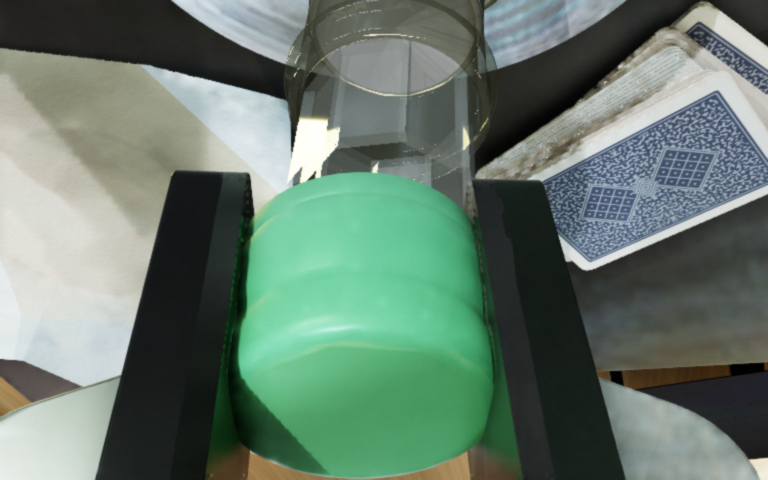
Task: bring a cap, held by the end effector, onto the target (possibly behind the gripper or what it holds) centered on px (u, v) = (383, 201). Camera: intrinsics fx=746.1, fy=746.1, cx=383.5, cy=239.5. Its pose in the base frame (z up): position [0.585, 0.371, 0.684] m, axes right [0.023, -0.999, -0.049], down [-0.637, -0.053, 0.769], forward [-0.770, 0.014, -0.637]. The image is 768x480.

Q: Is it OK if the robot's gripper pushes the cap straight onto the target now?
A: Not yet. Tilt the cap's rear end 4° left and 4° away from the camera, pivoting on its leading end. Move the cap 2 mm right and 4 mm toward the camera. Then guide it straight on.
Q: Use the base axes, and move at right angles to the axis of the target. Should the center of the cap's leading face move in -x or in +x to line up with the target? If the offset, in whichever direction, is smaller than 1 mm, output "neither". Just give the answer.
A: +x
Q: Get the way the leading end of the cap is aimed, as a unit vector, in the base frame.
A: [-0.07, 0.07, -0.99]
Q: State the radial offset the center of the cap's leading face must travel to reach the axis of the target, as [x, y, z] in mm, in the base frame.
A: [3.5, -2.0, 0.0]
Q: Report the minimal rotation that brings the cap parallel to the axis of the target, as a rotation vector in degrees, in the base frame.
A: [-4, -4, 0]
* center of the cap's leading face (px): (361,261)
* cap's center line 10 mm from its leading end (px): (361,338)
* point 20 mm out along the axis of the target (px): (372,367)
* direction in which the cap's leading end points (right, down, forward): [-0.03, -0.72, 0.69]
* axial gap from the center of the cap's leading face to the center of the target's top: 5 mm
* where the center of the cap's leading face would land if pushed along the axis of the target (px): (364,221)
